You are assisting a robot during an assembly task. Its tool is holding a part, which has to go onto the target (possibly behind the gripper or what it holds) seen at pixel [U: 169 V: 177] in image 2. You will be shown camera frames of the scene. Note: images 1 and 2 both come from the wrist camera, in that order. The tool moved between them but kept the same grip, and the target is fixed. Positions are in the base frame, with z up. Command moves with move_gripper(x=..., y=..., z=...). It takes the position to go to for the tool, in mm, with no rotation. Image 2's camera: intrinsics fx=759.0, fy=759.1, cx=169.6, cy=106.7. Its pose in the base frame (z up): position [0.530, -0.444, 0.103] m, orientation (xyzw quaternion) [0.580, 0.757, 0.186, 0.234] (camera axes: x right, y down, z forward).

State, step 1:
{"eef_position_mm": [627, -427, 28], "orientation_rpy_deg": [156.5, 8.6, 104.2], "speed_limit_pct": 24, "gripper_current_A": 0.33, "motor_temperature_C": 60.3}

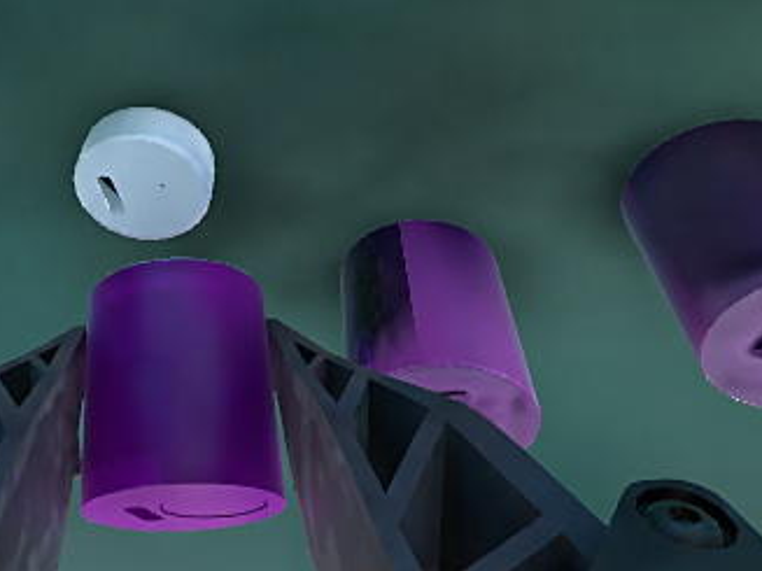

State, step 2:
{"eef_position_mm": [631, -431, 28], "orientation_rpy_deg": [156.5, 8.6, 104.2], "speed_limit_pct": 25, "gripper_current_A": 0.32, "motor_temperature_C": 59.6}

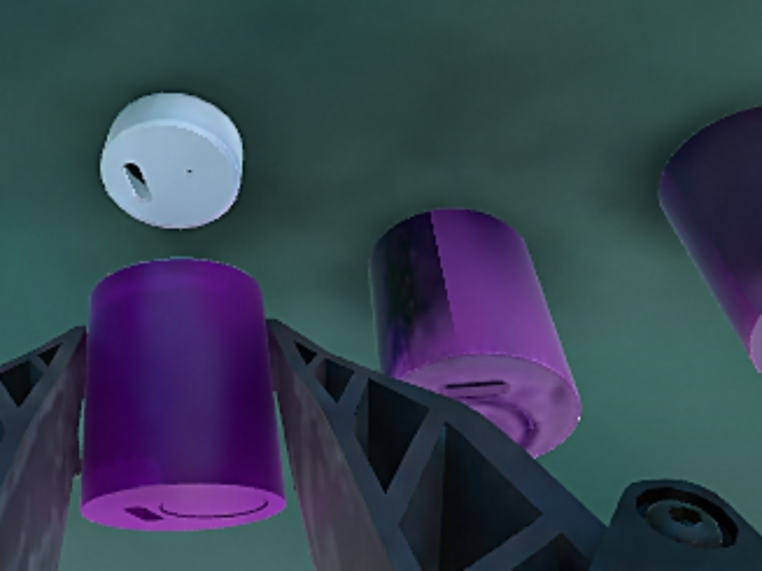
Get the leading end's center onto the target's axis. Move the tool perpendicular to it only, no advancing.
move_gripper(x=618, y=-437, z=28)
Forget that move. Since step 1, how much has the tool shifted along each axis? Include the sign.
[4, -4, 0]
